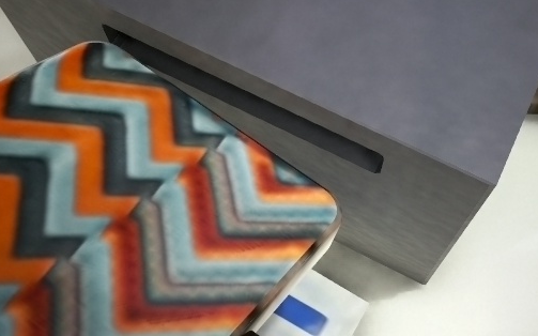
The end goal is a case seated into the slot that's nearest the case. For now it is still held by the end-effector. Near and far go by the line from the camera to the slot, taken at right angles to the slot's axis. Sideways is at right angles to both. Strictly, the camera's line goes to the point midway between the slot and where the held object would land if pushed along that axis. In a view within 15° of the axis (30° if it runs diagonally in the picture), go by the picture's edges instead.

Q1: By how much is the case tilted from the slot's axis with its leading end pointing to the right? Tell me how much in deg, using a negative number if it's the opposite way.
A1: 16
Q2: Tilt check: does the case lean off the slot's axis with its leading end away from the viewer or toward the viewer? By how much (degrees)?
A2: 23 deg away
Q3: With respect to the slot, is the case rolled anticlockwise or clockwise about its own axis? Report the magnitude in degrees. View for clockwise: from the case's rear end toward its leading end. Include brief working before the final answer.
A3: Across its leading end, its midline runs from [106, 54] to [338, 214]
Matched to the slot, that would run from [106, 58] to [339, 211]
So it's rolled about 2° clockwise
Final answer: 2 deg clockwise
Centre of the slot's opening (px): [239, 98]
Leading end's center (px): [216, 130]
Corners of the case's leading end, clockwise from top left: [108, 36], [345, 198], [330, 230], [104, 72]
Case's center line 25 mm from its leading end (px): [146, 180]
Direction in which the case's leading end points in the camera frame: [0.49, -0.44, 0.75]
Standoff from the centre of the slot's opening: 10.6 mm
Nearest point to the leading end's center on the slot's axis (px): [217, 131]
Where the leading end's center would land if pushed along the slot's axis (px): [238, 98]
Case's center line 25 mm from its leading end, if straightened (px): [161, 215]
